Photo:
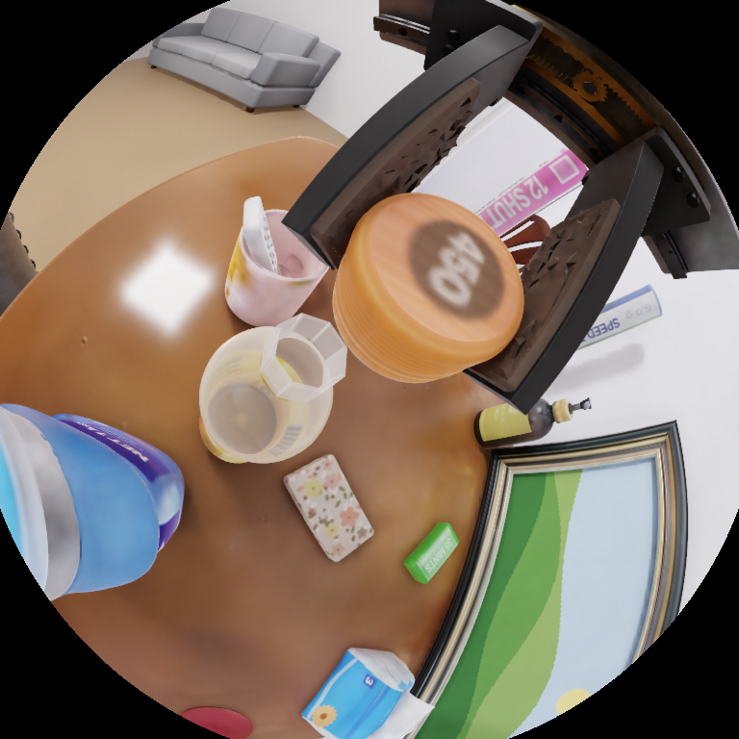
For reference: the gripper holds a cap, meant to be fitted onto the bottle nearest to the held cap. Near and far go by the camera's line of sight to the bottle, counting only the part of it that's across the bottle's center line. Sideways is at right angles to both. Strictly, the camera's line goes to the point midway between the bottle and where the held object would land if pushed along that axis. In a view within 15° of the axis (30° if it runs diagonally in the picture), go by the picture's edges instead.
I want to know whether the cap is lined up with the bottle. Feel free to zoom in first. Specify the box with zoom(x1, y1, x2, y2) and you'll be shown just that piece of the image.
zoom(170, 150, 570, 550)
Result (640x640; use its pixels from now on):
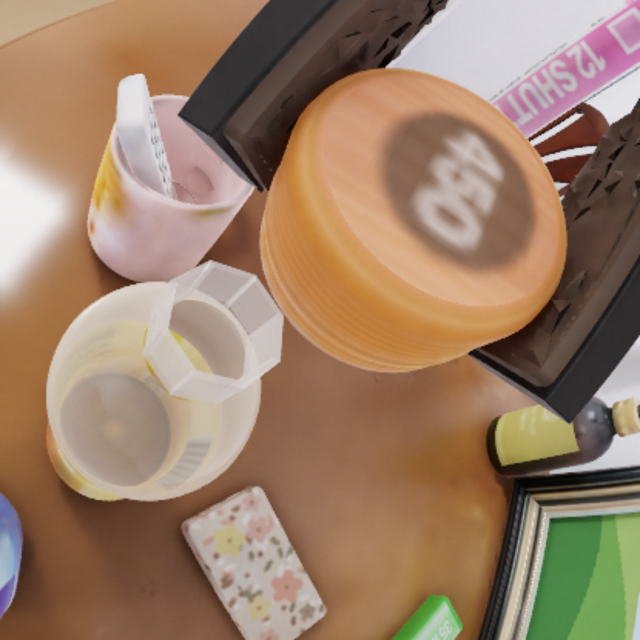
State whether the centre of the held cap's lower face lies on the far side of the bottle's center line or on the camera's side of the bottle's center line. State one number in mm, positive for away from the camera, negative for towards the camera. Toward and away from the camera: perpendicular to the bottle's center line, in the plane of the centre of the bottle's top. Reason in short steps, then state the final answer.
Leading end at (382, 251), bottle at (226, 321)
Gap along the axis ≈ 37.7 mm
Pushed straight on, it lands at (252, 342)
Its miss has a component of 7.1 px away from the camera
Scale that way ≈ 4.38 px/mm
Offset = 7.1 / 4.38 = 1.6 mm
=> +1.6
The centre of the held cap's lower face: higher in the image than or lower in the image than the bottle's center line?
Lower
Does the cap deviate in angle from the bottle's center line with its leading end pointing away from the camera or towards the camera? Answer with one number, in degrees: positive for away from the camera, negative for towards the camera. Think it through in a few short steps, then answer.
If it were straight, the cap would be seen about 54° from end-on
It's seen about 32° from end-on
Its back end leans 54 - 32 = 22° towards the camera, so its leading end points away from the camera
=> +22
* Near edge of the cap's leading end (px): (296, 331)
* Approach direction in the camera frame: [-0.56, 0.30, 0.77]
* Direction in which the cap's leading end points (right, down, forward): [-0.24, 0.18, 0.96]
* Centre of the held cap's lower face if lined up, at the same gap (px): (345, 216)
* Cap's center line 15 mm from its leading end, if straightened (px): (471, 191)
